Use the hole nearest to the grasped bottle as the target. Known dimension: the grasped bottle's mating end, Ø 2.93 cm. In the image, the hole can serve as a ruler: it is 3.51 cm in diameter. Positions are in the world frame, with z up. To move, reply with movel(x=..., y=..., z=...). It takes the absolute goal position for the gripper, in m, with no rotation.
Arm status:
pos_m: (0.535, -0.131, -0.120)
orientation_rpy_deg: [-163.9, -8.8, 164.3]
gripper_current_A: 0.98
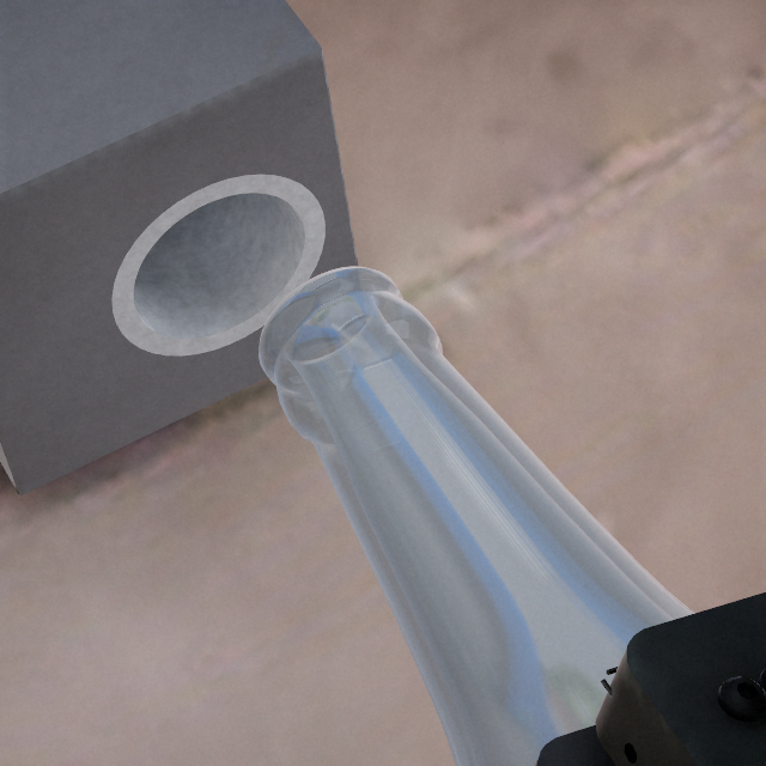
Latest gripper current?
0.98 A

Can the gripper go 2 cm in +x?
movel(x=0.555, y=-0.131, z=-0.120)
